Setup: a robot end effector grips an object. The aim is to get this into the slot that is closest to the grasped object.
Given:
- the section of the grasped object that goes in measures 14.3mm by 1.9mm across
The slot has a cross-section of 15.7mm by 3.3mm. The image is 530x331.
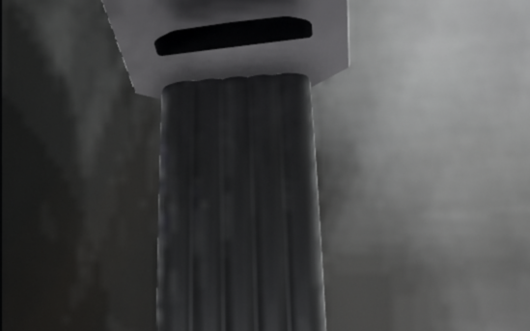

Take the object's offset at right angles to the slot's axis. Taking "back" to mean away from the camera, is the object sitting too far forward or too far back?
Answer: too far back
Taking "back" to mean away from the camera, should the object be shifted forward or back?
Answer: forward
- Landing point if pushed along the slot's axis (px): (233, 46)
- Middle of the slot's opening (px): (232, 34)
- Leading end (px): (235, 78)
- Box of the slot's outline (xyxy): [154, 16, 312, 55]
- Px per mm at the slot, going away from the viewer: 7.6
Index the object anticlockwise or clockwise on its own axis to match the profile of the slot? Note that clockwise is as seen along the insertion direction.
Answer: Anticlockwise
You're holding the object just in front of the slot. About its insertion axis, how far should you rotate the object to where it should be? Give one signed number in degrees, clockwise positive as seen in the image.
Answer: -1.5°
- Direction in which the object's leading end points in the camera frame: [-0.03, -0.86, 0.50]
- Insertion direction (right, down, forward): [-0.06, -0.80, 0.60]
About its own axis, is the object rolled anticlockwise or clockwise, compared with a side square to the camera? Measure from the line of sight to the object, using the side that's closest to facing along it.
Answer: Anticlockwise
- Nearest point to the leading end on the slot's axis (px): (234, 66)
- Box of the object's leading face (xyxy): [164, 68, 308, 87]
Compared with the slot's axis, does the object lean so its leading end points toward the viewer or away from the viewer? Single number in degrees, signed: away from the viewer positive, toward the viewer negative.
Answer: -6.4
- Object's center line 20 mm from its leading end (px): (239, 270)
